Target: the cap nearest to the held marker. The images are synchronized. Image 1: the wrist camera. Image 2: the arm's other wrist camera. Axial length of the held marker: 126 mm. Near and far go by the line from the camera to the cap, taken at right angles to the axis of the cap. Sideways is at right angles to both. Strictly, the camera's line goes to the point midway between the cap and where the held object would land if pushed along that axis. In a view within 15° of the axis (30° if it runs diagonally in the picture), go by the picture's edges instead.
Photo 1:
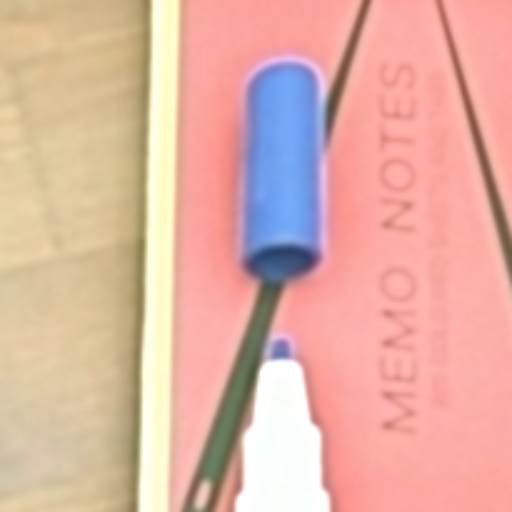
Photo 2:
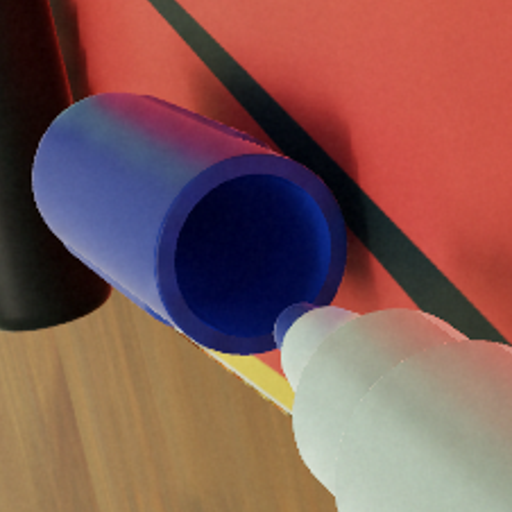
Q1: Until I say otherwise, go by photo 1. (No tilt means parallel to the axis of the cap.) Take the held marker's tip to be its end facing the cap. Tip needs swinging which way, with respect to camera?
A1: Toward the camera.
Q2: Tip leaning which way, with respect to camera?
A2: Away from the camera.
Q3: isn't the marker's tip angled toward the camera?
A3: no
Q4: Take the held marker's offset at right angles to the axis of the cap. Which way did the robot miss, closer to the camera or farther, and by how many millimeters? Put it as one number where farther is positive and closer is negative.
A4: -3.2 mm
